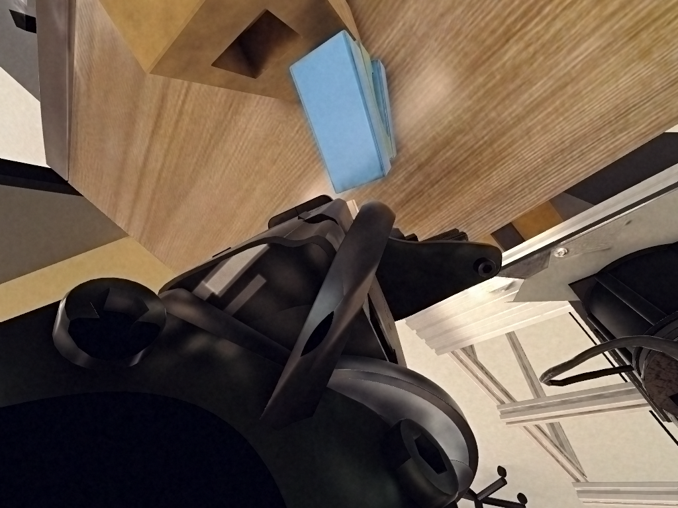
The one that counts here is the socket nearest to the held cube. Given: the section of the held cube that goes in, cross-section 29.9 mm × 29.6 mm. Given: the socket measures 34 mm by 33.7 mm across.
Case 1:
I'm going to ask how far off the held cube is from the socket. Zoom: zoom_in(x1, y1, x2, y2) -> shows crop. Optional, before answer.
zoom_in(50, 0, 430, 380)
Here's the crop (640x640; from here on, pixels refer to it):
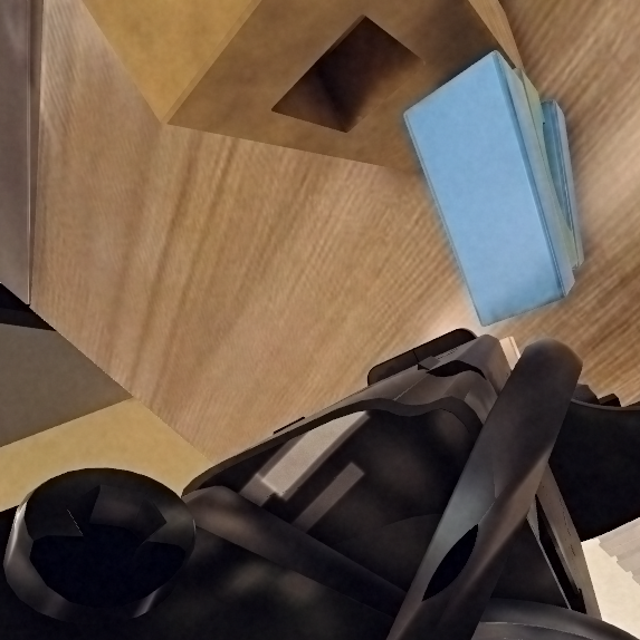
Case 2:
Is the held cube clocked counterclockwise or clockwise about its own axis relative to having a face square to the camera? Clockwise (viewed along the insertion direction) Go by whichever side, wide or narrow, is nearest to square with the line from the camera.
counterclockwise
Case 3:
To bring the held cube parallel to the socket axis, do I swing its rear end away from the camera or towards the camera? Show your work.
Leading end at (471, 354)
10 mm back along its center line: (483, 380)
If it were straight, that would be at (484, 379)
The difference has a component of 1.0 px towards the camera
At about 0.63 px/mm, that's 1.0 / 0.63 = 1.6 mm
Its rear end leans asin(1.6 / 10) = 9° that way, so its leading end points away from the camera
So: away
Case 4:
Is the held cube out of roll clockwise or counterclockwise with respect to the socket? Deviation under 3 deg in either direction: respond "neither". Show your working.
Across its leading end, its midline runs from (434, 371) to (510, 335)
Matched to the socket, that would run from (438, 370) to (508, 336)
So it's rolled about 17° clockwise
So: clockwise
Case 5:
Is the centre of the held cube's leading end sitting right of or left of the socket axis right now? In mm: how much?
2.8 mm left
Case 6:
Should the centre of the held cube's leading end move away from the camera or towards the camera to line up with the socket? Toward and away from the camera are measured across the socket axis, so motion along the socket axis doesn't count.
away
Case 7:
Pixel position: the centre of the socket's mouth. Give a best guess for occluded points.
(353, 85)
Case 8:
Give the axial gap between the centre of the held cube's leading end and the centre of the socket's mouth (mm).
80.6
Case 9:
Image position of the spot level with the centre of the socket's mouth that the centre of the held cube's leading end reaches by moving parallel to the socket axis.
(342, 86)
